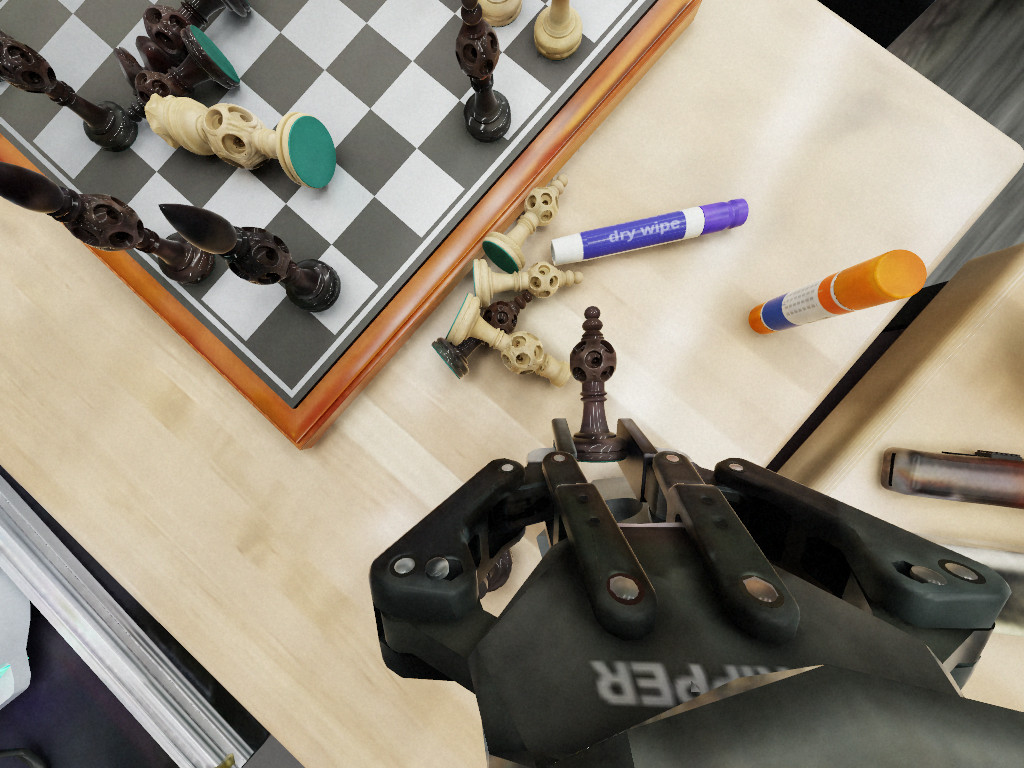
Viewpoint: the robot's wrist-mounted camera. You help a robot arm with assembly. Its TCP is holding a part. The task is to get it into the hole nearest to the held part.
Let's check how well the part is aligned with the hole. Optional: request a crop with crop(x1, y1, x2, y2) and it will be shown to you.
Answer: crop(410, 250, 720, 560)
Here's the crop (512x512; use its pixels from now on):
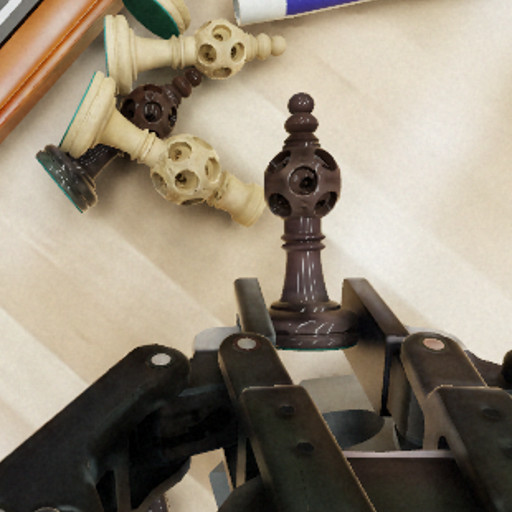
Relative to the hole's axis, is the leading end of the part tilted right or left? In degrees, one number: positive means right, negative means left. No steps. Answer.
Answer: -14
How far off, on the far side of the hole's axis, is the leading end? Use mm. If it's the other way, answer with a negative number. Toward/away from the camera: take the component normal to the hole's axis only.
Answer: -5
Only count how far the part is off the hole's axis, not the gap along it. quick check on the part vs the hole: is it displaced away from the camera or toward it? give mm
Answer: toward the camera, 5 mm
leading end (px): [305, 342]
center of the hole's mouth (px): [330, 430]
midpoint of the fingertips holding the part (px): [298, 306]
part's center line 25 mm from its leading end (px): [302, 251]
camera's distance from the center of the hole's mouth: 17.7 cm
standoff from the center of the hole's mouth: 27 mm
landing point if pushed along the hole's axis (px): [333, 437]
